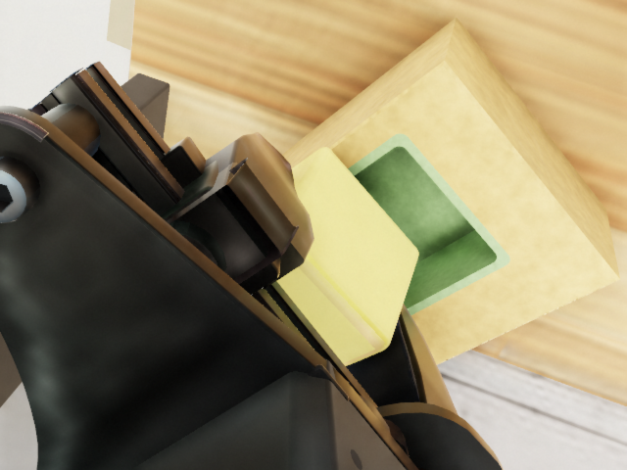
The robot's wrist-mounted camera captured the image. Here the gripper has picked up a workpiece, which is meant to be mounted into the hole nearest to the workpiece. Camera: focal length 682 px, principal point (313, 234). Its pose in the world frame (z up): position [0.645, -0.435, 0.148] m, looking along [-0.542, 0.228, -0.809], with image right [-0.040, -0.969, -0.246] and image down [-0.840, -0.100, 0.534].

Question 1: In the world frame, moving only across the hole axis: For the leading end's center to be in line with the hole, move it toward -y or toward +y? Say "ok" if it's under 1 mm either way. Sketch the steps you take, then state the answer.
Move to the right ≈ 13.8 mm, along [-0.29, -0.96, 0.00]
Move away from the viewer ≈ -1.8 mm, along [-0.96, 0.29, 0.00]
y: 13.8 × -0.96 + -1.8 × 0.29 = -13.8 mm
Final answer: -y
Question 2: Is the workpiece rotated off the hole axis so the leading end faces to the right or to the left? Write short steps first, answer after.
Leading end at (326, 228)
20 mm back along its center line: (295, 286)
If it were straight, that would be at (301, 284)
The difference has a component of 5.7 px to the left
At about 5.3 px/mm, that's 5.7 / 5.3 = 1.1 mm
Its tail end leans asin(1.1 / 20) = 3° that way, so its leading end points to the right
Final answer: right
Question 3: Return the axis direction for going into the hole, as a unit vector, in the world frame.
[0.00, 0.00, -1.00]
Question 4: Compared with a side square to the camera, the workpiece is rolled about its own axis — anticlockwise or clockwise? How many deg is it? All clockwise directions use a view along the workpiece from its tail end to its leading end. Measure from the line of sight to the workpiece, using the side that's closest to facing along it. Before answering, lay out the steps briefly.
Across its leading end, its midline runs from (279, 175) to (371, 277)
Square to the camera, that would run from (263, 194) to (389, 261)
So it's rolled about 25° clockwise
Final answer: clockwise, 25 degrees
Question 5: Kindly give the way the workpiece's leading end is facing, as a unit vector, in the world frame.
[0.04, -0.07, -1.00]
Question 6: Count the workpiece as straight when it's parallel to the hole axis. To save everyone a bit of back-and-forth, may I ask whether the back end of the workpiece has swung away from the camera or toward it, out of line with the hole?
Away
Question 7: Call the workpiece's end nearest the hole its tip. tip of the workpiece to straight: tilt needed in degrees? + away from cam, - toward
+4°
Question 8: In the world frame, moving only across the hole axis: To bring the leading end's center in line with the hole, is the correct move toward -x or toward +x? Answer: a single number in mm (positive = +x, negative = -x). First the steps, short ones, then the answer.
Move to the right ≈ 13.8 mm, along [-0.29, -0.96, 0.00]
Move away from the viewer ≈ -1.8 mm, along [-0.96, 0.29, 0.00]
x: 13.8 × -0.29 + -1.8 × -0.96 = -2.3 mm
Final answer: -2.3
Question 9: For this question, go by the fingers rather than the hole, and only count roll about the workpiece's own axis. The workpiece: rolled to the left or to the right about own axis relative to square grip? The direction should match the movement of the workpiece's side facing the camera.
left
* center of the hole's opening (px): (391, 239)
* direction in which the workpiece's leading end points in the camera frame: [0.31, -0.56, 0.77]
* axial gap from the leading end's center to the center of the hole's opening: 1.5 mm
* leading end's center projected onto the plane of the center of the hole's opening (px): (328, 224)
